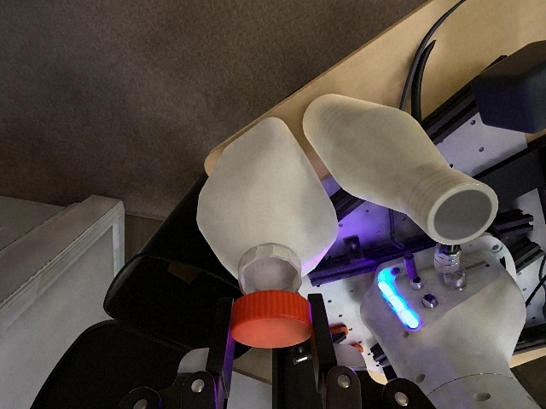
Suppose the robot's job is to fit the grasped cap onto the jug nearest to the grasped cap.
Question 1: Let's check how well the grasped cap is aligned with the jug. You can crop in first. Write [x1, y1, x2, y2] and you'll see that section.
[220, 220, 370, 370]
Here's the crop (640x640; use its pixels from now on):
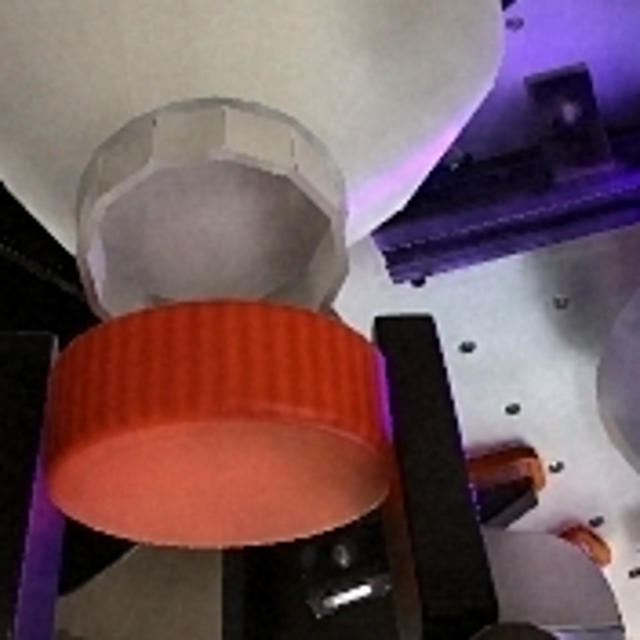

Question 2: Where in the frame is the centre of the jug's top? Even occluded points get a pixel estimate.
(214, 263)

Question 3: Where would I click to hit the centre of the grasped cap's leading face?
(218, 375)

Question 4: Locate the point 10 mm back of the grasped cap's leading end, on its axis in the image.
(220, 462)

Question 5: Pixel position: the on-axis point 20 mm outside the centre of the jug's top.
(217, 388)

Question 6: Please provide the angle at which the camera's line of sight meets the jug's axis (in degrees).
40.9 deg

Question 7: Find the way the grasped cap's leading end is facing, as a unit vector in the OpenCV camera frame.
[-0.02, -0.70, 0.71]

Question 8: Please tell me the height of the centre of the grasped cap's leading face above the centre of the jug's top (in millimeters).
11.5 mm

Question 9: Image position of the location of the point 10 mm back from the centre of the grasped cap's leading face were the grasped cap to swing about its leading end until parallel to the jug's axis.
(220, 445)

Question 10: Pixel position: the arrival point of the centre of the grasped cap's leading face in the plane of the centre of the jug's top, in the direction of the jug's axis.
(217, 306)

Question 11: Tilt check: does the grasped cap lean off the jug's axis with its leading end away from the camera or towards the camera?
Towards

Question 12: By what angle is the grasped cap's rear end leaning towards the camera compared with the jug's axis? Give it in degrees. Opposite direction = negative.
-19.5

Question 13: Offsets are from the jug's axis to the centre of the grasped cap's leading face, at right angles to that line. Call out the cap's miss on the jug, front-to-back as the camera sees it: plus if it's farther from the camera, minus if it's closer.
+6.9 mm

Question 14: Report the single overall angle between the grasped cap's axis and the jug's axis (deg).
19.5 deg
